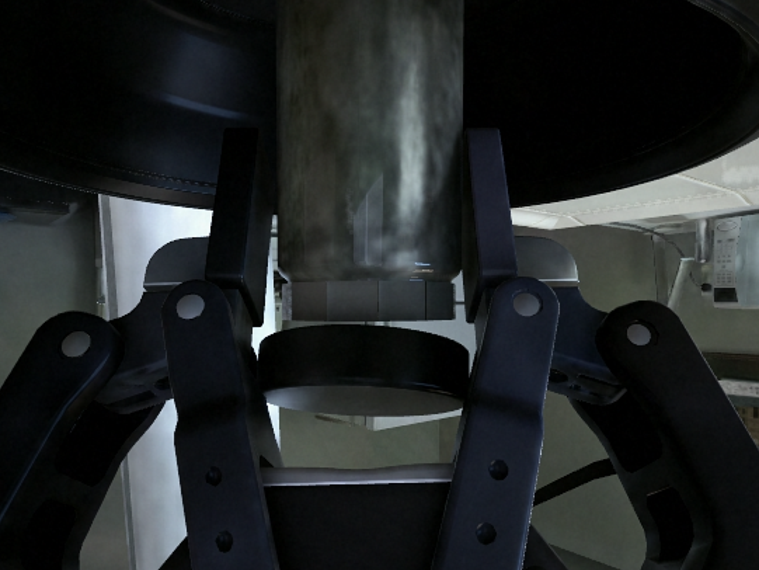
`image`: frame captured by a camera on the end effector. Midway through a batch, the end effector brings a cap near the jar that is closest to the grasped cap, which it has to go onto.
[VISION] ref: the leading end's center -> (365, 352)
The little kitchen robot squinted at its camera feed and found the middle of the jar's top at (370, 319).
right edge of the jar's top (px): (456, 319)
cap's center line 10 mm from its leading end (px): (362, 398)
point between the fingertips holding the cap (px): (363, 152)
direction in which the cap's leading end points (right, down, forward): [0.03, -0.96, 0.27]
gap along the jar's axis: 7.0 mm
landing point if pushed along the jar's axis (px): (365, 319)
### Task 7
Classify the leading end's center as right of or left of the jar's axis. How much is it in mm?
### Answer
1.2 mm left
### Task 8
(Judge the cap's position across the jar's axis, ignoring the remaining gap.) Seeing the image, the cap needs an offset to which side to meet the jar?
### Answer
The right
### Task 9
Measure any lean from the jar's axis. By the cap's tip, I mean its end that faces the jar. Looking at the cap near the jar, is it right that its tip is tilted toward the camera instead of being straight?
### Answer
No
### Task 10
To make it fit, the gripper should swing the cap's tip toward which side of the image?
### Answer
Left
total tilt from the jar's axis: 18 degrees
